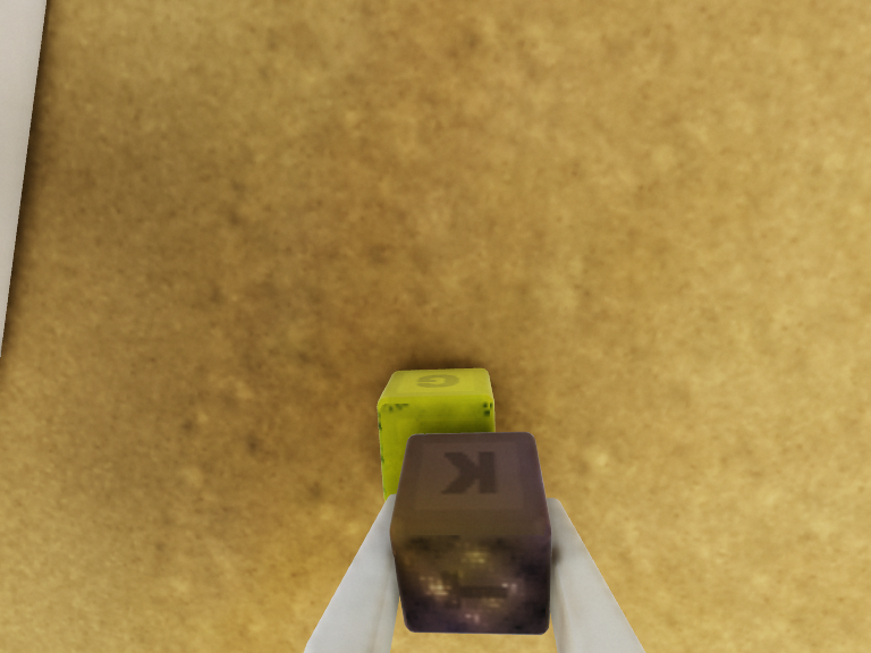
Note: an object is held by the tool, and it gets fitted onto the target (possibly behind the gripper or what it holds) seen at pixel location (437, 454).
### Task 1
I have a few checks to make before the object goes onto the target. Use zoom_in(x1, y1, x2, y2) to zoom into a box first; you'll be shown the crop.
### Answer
zoom_in(340, 340, 630, 630)
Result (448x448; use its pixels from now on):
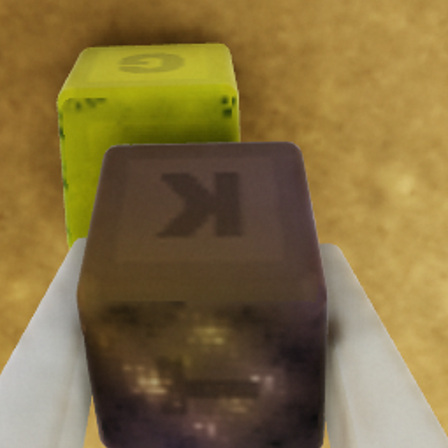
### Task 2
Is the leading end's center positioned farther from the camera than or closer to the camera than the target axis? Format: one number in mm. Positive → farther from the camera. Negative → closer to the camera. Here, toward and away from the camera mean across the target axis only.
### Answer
5
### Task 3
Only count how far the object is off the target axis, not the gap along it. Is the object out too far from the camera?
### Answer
Yes
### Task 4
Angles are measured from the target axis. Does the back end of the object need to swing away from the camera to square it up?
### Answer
No
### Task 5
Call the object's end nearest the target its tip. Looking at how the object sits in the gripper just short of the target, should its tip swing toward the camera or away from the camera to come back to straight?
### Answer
Its tip should swing 15° away from the camera.
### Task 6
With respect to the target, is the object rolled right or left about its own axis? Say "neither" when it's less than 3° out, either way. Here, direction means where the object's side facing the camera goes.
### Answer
neither
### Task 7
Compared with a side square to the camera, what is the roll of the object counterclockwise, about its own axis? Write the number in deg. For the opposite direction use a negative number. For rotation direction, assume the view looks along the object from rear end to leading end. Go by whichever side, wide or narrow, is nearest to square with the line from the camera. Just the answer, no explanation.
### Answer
3
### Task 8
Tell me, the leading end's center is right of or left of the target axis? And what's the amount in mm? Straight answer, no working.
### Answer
right, 11 mm
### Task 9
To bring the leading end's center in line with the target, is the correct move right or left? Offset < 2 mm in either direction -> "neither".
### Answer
left
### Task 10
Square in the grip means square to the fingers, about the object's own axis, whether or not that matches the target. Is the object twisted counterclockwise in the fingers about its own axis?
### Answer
yes
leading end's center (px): [205, 212]
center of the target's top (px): [149, 177]
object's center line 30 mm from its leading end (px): [205, 346]
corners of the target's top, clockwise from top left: [57, 96], [235, 91], [240, 256], [68, 258]
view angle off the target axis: 25°
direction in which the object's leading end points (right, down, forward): [0.07, -0.42, 0.90]
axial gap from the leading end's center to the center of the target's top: 5 mm
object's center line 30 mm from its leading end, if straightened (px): [209, 306]
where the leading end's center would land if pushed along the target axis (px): [205, 201]
